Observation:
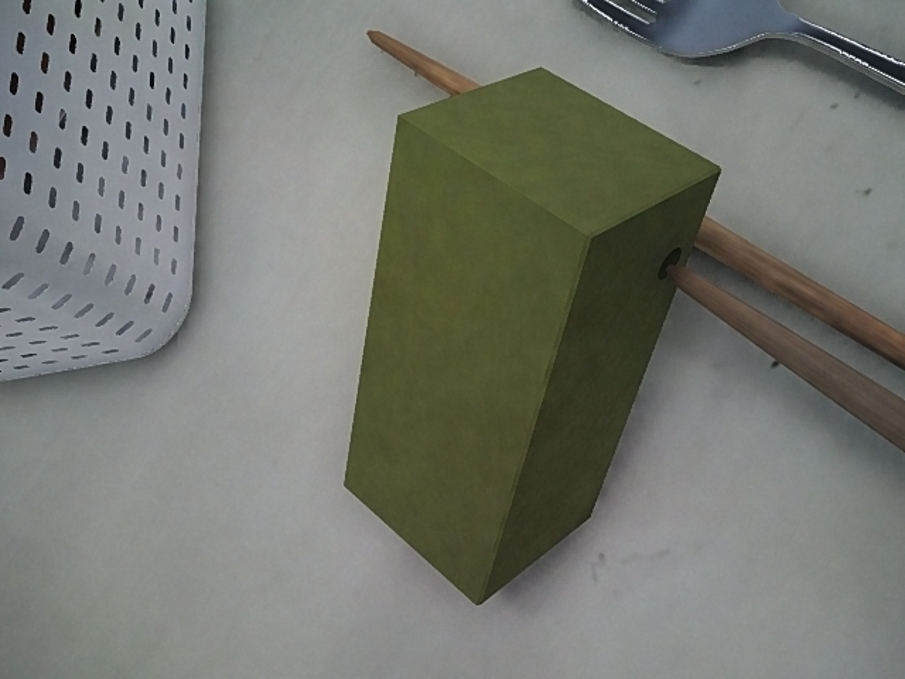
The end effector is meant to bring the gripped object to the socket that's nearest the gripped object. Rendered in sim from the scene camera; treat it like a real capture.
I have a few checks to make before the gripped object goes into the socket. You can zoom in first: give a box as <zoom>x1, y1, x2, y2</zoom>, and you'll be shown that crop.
<zoom>600, 210, 810, 420</zoom>
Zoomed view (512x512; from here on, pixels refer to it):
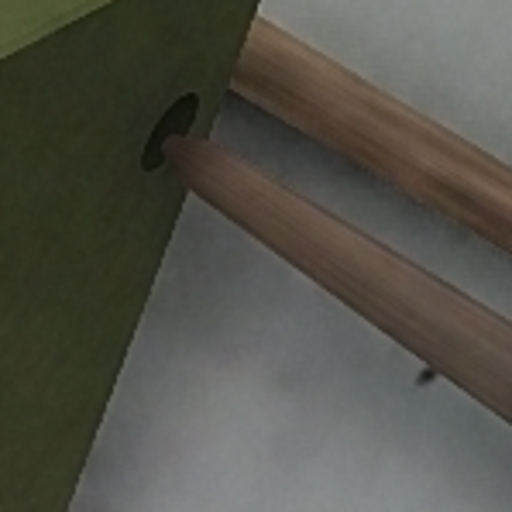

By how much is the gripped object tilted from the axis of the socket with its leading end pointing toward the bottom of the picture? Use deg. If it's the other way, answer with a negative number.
-1

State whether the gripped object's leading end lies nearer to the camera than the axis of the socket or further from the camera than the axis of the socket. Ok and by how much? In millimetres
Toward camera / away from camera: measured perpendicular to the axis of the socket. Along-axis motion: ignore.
0.2 mm further

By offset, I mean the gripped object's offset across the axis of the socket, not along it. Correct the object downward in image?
No

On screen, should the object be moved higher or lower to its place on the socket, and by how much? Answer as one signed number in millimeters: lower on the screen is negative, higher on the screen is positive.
+0.7 mm
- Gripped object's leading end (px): (167, 142)
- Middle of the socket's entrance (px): (170, 132)
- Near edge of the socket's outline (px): (156, 123)
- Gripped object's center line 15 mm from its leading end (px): (347, 262)
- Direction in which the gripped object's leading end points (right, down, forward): [-0.68, -0.55, 0.49]
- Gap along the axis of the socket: 0.2 mm
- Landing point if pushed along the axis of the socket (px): (165, 141)
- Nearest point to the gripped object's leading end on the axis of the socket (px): (171, 133)
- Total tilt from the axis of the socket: 3 degrees
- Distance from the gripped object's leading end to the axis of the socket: 0.7 mm
